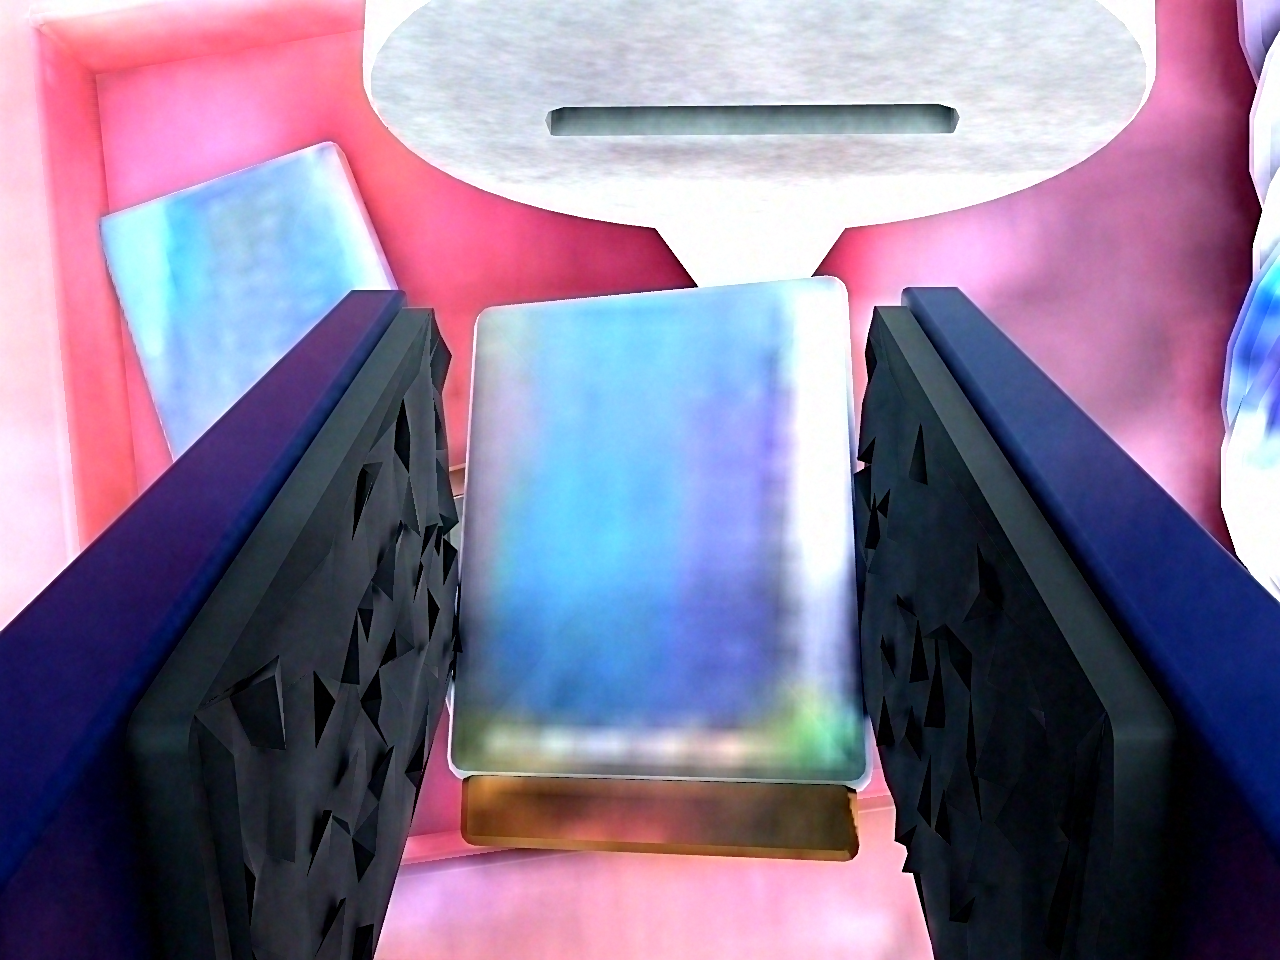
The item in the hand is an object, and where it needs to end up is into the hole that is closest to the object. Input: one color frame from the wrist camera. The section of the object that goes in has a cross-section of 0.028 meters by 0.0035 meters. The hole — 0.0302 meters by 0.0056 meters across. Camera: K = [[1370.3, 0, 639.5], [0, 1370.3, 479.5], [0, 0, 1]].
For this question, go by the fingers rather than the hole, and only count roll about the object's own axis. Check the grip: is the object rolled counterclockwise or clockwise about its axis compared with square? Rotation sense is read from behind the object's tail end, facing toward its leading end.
Counterclockwise
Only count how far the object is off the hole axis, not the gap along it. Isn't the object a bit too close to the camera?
No
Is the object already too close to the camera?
No
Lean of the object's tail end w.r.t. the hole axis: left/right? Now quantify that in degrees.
2° right
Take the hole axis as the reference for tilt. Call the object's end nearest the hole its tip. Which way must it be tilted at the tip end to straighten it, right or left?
right
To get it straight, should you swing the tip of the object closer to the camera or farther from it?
closer
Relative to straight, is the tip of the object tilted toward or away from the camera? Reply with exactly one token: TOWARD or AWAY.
AWAY
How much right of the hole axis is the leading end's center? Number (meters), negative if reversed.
-0.0062
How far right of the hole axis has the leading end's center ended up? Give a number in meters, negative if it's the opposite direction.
-0.0062
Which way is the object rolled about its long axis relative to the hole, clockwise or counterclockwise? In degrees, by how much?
3° counterclockwise
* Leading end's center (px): (661, 286)
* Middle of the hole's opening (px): (749, 120)
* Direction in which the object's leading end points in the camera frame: [0.01, -0.95, 0.31]
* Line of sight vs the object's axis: 64°
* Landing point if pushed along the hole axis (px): (665, 130)
